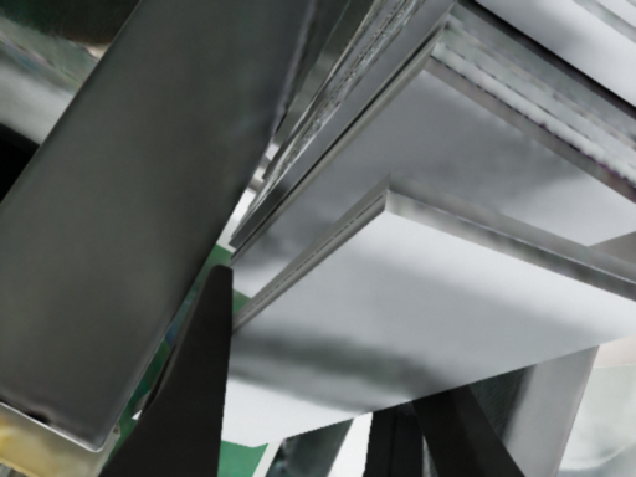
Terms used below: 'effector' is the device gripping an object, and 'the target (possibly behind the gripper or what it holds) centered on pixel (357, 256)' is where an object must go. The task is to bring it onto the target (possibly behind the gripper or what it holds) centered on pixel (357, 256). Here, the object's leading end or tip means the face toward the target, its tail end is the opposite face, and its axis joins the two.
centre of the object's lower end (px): (288, 370)
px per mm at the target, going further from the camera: 1.6
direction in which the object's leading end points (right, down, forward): [0.17, -0.89, 0.43]
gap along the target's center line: 28.1 mm
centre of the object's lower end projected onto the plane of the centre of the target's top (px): (349, 247)
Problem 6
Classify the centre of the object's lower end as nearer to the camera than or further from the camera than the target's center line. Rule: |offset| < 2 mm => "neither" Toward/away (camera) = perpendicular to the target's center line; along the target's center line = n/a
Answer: nearer
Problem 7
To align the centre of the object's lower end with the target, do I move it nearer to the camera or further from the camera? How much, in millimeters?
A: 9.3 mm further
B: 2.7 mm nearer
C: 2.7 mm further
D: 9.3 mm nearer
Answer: C
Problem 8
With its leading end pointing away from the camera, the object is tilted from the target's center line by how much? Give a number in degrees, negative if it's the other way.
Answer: 6
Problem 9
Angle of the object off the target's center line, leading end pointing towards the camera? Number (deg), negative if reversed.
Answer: -6
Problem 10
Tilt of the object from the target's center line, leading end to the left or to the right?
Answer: left
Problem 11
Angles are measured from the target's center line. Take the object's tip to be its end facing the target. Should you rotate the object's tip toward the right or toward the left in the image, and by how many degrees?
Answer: Toward the right, 15°
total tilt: 16°
